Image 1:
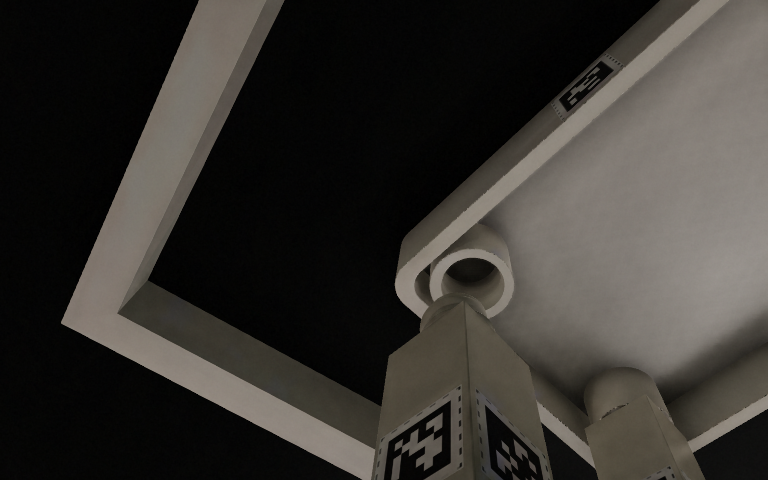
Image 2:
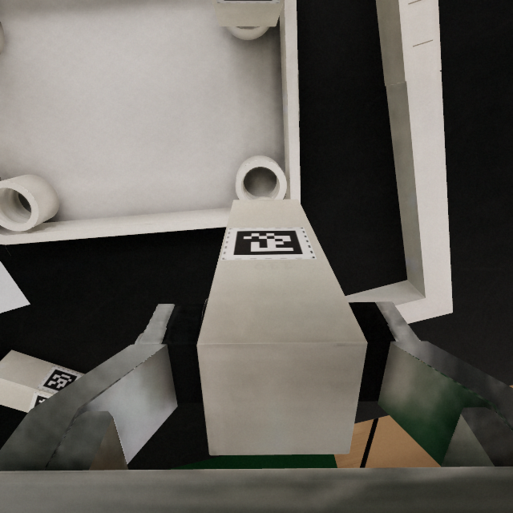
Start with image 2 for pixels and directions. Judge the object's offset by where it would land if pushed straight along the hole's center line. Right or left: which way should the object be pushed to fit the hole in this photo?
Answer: It should be pushed to the left.
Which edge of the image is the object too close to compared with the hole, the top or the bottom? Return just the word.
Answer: bottom
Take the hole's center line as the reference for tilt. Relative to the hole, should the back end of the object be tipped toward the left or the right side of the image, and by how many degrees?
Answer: Toward the right side, 2 degrees
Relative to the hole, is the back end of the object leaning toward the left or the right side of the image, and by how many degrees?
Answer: Toward the left side, 2 degrees
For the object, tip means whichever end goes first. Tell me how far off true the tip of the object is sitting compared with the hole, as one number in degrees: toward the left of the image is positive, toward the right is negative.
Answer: -2°
